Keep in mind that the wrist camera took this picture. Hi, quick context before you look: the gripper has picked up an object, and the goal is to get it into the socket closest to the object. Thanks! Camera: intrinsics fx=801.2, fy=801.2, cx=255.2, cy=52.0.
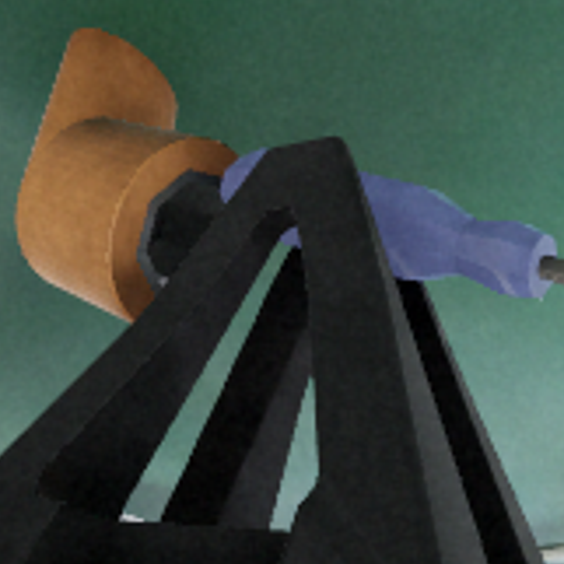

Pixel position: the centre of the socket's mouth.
[190, 235]
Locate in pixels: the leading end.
[239, 185]
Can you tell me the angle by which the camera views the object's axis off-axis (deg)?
47°
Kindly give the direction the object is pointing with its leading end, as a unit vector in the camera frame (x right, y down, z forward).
[-0.72, -0.07, 0.69]
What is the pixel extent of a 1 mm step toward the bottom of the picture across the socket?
5.8
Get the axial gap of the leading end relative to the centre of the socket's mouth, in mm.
2.0 mm
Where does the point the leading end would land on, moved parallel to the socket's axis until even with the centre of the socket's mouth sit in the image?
[231, 183]
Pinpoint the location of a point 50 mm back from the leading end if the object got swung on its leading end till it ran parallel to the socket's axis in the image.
[486, 249]
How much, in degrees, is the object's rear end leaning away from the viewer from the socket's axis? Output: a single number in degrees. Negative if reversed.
1
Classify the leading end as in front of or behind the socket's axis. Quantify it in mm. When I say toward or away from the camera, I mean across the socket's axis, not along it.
behind, 6.2 mm
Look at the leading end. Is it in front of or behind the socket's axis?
behind
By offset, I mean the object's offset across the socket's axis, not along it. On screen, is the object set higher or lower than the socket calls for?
higher
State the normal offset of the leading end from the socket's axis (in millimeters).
12.7 mm
